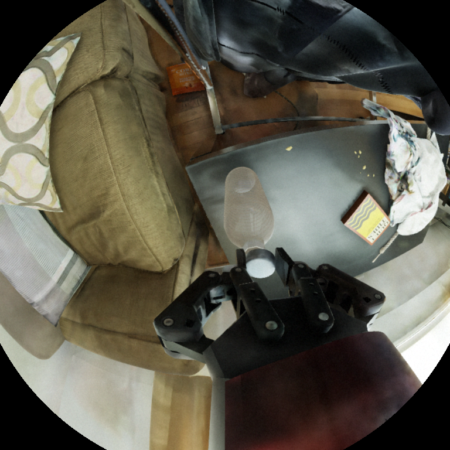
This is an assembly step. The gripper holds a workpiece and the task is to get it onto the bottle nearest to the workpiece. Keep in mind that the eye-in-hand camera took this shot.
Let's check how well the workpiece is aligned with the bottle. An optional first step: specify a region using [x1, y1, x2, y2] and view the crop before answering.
[220, 230, 320, 330]
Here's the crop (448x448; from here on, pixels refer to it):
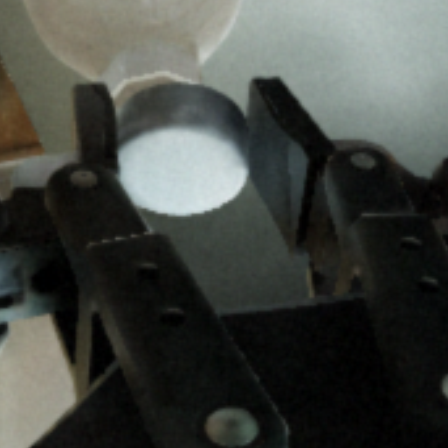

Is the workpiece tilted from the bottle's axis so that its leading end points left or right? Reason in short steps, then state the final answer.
Leading end at (180, 130)
10 mm back along its center line: (177, 164)
If it were straight, that would be at (187, 164)
The difference has a component of 9.0 px left
At about 4.69 px/mm, that's 9.0 / 4.69 = 1.9 mm
Its back end leans asin(1.9 / 10) = 11° that way, so its leading end points right
Answer: Right

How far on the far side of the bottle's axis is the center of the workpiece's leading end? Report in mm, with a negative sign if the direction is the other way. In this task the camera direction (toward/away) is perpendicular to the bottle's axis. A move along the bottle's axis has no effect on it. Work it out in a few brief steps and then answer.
Leading end at (180, 130), bottle at (154, 111)
Gap along the axis ≈ 4.9 mm
Pushed straight on, it lands at (177, 114)
Its miss has a component of 8.1 px to the far side
Scale that way ≈ 3.05 px/mm
Offset = 8.1 / 3.05 = 2.7 mm
Answer: 2.7

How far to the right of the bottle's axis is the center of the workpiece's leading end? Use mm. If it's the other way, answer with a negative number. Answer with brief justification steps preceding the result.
Leading end at (180, 130), bottle at (154, 111)
Gap along the axis ≈ 4.9 mm
Pushed straight on, it lands at (177, 114)
Its miss has a component of 22.4 px right
Scale that way ≈ 4.43 px/mm
Offset = 22.4 / 4.43 = 5.1 mm
Answer: 5.1

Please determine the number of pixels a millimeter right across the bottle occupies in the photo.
4.4

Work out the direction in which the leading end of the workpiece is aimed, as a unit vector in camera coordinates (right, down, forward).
[0.20, -0.57, 0.79]

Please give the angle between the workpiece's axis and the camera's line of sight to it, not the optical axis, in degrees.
46°

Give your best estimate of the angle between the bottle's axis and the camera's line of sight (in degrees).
46°

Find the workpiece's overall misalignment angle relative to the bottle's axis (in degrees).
11°
